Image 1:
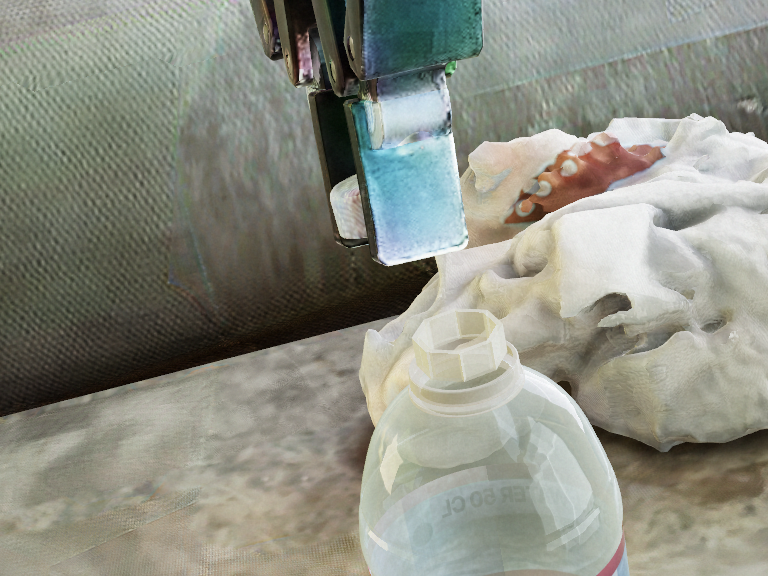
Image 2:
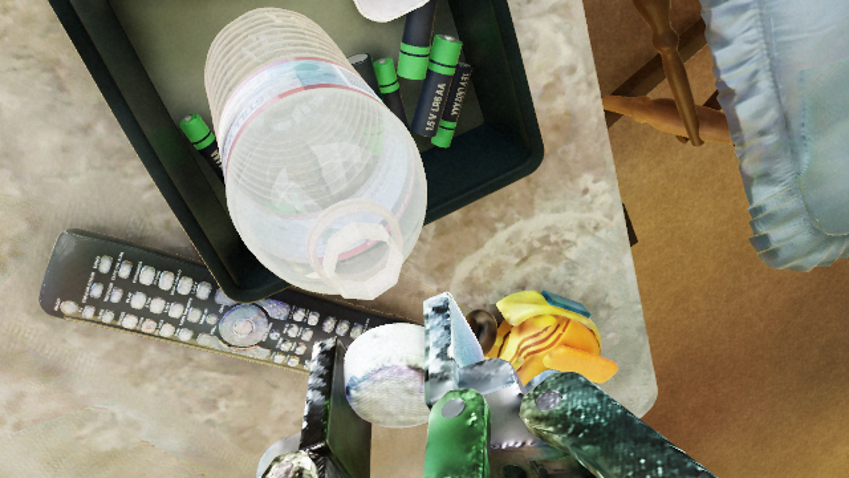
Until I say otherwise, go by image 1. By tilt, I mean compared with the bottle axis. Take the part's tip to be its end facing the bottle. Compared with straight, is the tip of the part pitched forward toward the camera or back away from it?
The tip is pitched forward toward the camera.
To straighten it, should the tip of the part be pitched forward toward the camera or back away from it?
The tip should be pitched back away from the camera.
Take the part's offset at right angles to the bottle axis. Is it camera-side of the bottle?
No.
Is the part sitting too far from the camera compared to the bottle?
Yes
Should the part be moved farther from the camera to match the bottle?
No
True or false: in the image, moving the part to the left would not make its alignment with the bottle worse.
False
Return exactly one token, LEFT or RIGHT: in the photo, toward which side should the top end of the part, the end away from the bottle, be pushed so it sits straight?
RIGHT
